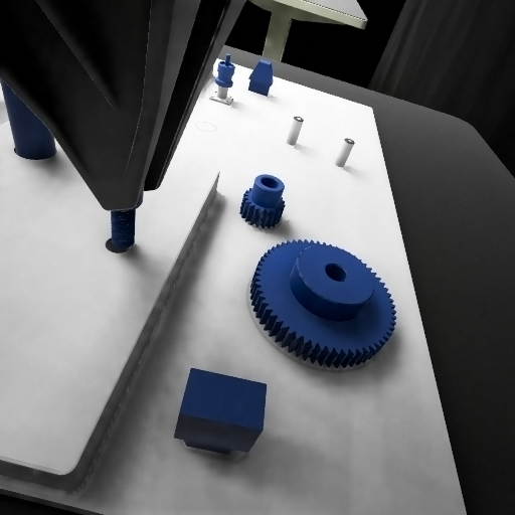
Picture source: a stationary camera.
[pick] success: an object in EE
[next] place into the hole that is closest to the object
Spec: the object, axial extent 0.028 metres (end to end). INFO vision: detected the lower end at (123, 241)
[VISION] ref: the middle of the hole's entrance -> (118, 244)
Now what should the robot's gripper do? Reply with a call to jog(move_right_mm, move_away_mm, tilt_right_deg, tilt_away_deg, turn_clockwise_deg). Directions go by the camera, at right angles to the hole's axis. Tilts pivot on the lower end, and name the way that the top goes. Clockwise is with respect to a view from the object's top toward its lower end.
jog(-1.7, 0.3, -1, 2, 0)
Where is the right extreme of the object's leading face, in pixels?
(134, 241)
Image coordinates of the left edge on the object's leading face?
(111, 241)
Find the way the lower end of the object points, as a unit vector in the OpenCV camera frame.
[-0.26, 0.68, 0.69]
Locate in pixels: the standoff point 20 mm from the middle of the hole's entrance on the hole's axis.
(117, 201)
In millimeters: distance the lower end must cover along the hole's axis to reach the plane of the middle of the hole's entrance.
1.9 mm
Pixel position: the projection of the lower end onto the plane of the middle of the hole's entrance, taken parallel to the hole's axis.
(123, 244)
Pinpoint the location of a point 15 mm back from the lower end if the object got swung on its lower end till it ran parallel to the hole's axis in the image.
(122, 209)
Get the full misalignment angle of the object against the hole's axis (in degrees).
2°
